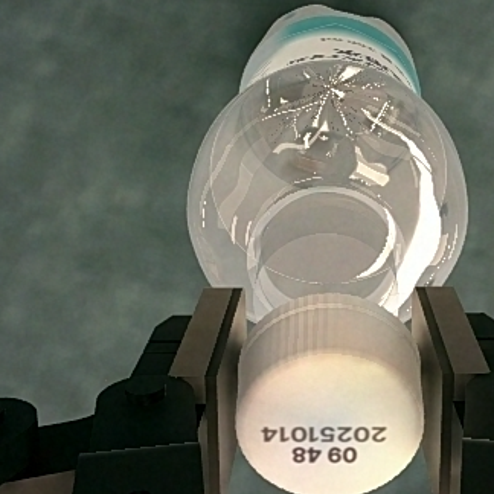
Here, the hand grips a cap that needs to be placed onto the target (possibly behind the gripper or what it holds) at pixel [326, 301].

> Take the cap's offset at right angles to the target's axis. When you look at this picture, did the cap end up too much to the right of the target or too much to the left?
right

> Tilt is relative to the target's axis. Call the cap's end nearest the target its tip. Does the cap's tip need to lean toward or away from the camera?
It needs to lean away from the camera.

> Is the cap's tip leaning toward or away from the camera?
It's leaning toward the camera.

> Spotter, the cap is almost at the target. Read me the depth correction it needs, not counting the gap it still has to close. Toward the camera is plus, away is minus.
+9.8 mm

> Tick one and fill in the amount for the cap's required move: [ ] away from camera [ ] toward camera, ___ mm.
Toward camera, 9.8 mm

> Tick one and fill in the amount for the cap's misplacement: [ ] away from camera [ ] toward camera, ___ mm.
Away from camera, 9.8 mm
